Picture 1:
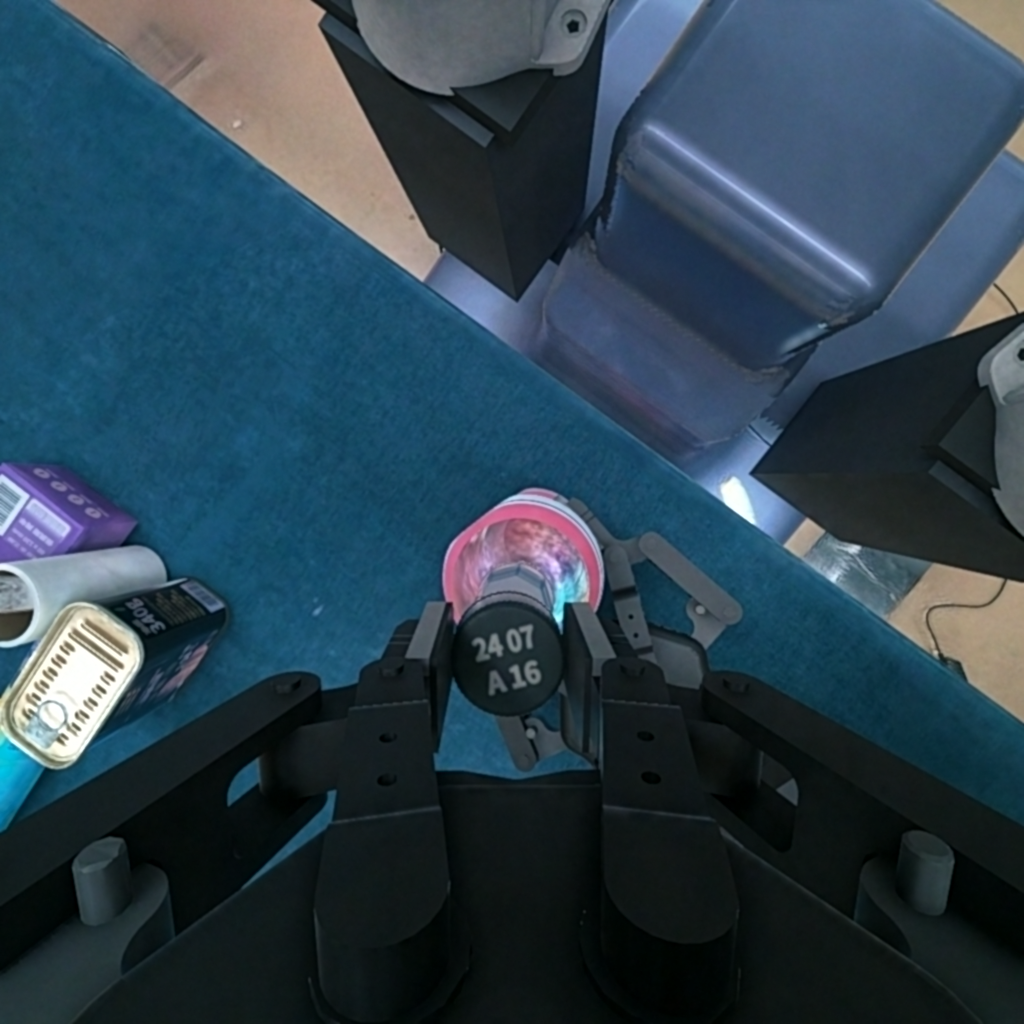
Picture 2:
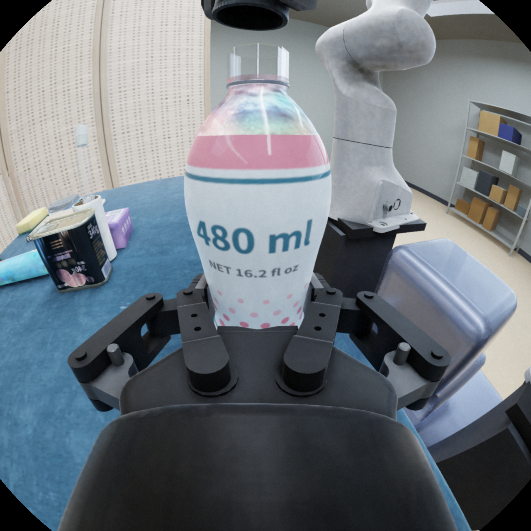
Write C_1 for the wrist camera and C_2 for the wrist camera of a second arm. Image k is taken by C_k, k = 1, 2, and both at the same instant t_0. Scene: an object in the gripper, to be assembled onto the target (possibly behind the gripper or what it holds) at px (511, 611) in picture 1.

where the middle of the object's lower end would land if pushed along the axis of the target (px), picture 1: [511, 628]
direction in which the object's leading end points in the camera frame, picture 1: [-0.02, 0.01, 1.00]
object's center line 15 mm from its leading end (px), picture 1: [508, 656]
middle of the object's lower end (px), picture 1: [507, 643]
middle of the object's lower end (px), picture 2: [249, 18]
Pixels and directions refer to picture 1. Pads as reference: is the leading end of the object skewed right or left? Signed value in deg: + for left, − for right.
0
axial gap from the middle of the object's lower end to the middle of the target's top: 15.4 mm
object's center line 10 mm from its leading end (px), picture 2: [253, 0]
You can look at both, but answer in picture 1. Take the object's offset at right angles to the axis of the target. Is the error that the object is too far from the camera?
Yes
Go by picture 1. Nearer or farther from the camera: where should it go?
nearer
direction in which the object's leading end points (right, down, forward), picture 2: [-0.13, 0.81, 0.57]
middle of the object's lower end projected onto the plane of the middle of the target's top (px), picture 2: [249, 48]
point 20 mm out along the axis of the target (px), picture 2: [258, 14]
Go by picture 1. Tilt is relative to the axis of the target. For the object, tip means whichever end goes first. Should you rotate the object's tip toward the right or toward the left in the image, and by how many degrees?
Toward the right, 4°
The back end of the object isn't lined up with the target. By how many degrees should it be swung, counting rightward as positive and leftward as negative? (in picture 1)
-4°
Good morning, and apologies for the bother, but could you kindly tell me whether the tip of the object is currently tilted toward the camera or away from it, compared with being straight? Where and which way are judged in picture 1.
Away
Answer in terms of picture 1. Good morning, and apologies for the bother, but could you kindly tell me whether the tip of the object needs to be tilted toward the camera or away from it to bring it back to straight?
Toward
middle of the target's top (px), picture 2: [257, 51]
